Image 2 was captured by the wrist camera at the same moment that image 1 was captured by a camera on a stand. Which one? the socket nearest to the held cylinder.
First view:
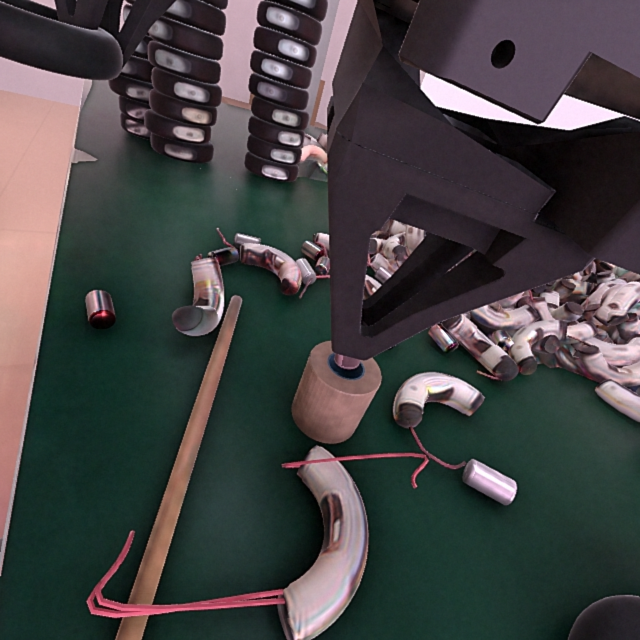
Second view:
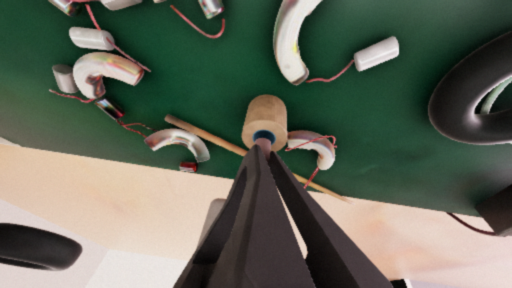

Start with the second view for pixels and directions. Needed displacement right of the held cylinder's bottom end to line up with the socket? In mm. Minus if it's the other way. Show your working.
Leading end at (263, 141), socket at (264, 138)
Gap along the axis ≈ 2.7 mm
Pushed straight in, it lands at (263, 139)
Its miss has a component of 0.3 px left
Scale that way ≈ 1.45 px/mm
Offset = 0.3 / 1.45 = 0.2 mm
Answer: 0.2
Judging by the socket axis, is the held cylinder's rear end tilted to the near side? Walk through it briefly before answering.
If it were straight, the held cylinder would be seen about 45° from end-on
It's seen about 56° from end-on
Its rear end leans 56 - 45 = 11° to the far side, so its leading end points to the near side
Answer: No
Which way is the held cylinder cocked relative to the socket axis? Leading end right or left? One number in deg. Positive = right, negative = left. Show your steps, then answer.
Leading end at (263, 141)
10 mm back along its center line: (261, 154)
If it were straight, that would be at (262, 152)
The difference has a component of 0.5 px left
At about 1.55 px/mm, that's 0.5 / 1.55 = 0.3 mm
Its rear end leans asin(0.3 / 10) = 2° that way, so its leading end points right
Answer: 2
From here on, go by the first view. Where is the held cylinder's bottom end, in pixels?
(347, 360)
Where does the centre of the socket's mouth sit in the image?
(346, 365)
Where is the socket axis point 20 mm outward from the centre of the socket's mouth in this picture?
(362, 328)
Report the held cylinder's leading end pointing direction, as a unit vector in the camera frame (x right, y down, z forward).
[-0.10, 0.77, 0.63]
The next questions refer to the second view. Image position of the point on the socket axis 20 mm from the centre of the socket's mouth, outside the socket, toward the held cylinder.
(261, 161)
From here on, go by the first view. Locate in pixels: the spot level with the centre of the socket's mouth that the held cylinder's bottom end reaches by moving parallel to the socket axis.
(344, 365)
